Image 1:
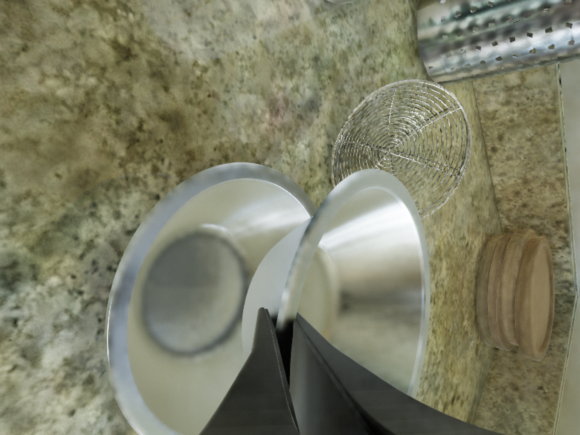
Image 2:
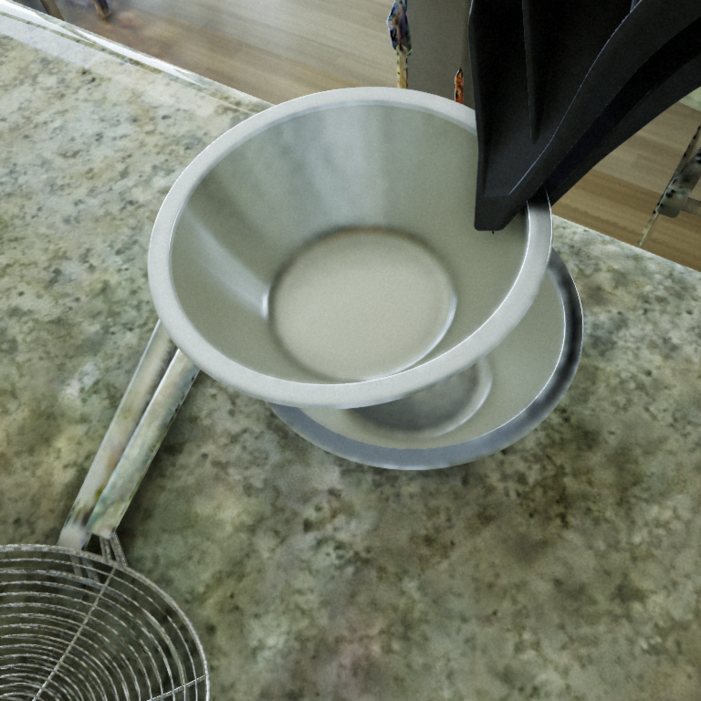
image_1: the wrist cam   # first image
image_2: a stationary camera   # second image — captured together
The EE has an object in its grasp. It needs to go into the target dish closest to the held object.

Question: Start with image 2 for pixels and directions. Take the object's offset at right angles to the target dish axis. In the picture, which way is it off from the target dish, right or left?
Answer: left
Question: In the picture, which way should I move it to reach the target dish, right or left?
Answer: right
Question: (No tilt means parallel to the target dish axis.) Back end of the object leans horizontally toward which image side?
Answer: Left
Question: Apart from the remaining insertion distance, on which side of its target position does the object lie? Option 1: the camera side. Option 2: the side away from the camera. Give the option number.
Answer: 1
